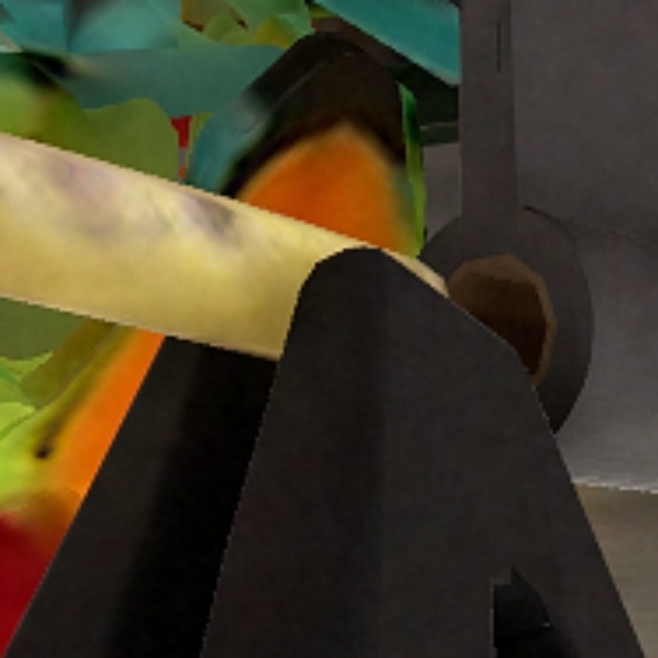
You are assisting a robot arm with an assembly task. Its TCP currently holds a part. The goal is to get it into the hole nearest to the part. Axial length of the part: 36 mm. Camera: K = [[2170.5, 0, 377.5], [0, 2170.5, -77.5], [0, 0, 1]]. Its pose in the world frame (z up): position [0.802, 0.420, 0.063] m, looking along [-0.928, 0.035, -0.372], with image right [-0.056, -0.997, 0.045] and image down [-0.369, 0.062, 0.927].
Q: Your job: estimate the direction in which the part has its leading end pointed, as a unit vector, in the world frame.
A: [-0.77, -0.63, 0.06]

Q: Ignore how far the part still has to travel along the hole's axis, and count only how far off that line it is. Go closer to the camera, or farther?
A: Farther.

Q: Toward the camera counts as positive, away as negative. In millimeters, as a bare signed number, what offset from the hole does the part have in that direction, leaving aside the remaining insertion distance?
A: 1.9

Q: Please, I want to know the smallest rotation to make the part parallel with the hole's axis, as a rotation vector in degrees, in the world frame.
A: [2, -3, 0]

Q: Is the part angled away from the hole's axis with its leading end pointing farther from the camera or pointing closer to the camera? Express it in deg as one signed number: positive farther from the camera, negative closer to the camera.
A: -1

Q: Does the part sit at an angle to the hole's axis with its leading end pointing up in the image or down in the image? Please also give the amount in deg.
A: down, 3°

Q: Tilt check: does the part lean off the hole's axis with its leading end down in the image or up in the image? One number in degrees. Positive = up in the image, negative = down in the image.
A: -3

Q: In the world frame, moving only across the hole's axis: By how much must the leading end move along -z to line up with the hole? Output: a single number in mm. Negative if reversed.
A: 0.9

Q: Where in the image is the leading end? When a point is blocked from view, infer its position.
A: [425, 330]

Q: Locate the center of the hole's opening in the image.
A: [488, 335]

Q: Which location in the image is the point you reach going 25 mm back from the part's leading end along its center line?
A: [28, 224]

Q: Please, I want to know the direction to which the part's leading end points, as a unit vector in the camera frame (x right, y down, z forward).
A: [0.67, 0.30, 0.67]

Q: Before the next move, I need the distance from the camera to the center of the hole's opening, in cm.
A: 11.5 cm

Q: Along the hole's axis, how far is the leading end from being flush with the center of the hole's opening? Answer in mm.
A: 7.0 mm

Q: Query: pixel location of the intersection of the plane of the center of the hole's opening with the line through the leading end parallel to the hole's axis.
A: [515, 346]
